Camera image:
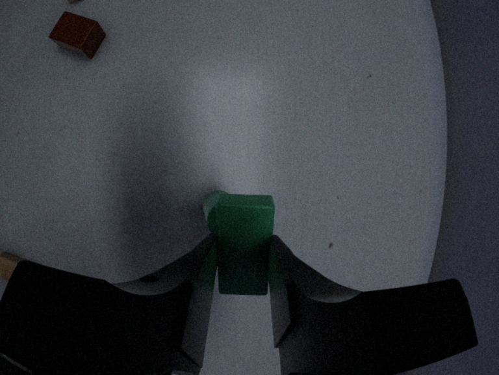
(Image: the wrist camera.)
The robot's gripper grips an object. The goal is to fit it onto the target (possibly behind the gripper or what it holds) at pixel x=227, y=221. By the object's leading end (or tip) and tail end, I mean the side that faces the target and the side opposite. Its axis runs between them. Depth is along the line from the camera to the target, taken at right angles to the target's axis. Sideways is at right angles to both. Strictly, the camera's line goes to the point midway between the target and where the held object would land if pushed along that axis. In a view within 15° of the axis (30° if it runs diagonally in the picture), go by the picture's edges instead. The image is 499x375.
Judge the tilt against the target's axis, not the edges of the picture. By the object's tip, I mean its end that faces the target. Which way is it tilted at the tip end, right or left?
right

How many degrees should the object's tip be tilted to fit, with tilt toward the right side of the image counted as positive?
-18°

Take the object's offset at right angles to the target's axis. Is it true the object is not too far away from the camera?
No

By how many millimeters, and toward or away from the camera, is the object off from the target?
3.9 mm away from the camera.

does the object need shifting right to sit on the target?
no

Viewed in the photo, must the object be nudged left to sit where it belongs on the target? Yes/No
Yes

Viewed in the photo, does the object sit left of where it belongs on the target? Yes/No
No

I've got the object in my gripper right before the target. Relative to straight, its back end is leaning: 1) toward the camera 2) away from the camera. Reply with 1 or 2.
2

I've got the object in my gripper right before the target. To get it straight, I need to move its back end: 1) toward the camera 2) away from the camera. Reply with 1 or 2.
1

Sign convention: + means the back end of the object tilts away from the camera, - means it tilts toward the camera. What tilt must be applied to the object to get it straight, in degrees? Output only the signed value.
-4
